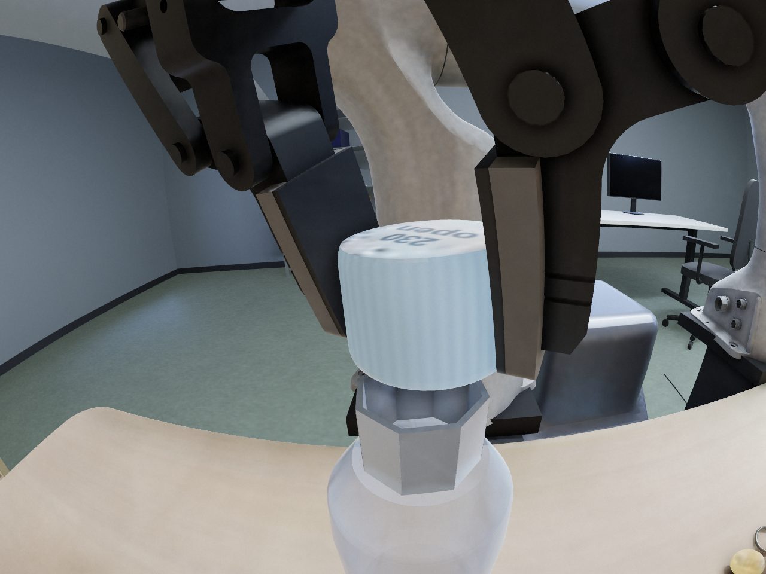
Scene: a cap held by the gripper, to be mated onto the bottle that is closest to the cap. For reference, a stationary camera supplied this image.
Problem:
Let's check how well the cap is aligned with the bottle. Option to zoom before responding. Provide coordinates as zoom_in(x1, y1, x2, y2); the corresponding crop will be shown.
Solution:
zoom_in(270, 170, 560, 460)
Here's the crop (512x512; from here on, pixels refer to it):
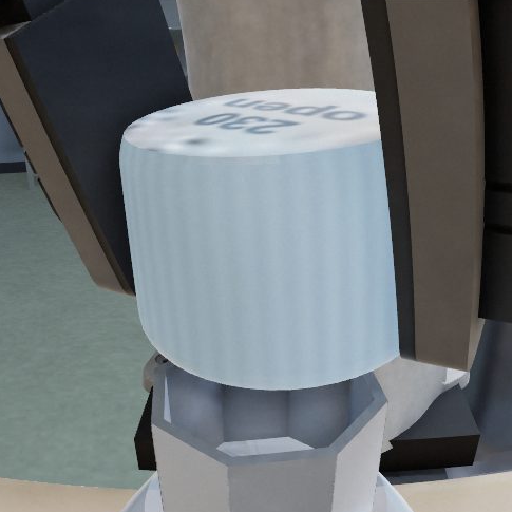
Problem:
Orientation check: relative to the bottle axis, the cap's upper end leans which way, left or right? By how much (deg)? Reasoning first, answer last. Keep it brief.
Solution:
Leading end at (286, 302)
20 mm back along its center line: (275, 135)
If it were straight, that would be at (283, 132)
The difference has a component of 8.6 px left
At about 9.49 px/mm, that's 8.6 / 9.49 = 0.9 mm
Its upper end leans asin(0.9 / 20) = 3° that way, so its leading end points right
So: left, 3°
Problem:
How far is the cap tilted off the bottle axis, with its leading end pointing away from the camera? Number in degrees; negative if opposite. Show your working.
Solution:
If it were straight, the cap would be seen about 63° from end-on
It's seen about 60° from end-on
Its upper end leans 63 - 60 = 3° towards the camera, so its leading end points away from the camera
So: 3
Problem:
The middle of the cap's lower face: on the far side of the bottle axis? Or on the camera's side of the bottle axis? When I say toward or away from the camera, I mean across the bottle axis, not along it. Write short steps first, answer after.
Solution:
Leading end at (286, 302), bottle at (266, 386)
Gap along the axis ≈ 8.9 mm
Pushed straight on, it lands at (285, 366)
Its miss has a component of 20.0 px away from the camera
Scale that way ≈ 4.64 px/mm
Offset = 20.0 / 4.64 = 4.3 mm
So: far side
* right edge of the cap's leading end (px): (428, 292)
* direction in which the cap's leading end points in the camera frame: [0.11, 0.93, 0.34]
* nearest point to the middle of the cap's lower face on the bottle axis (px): (265, 321)
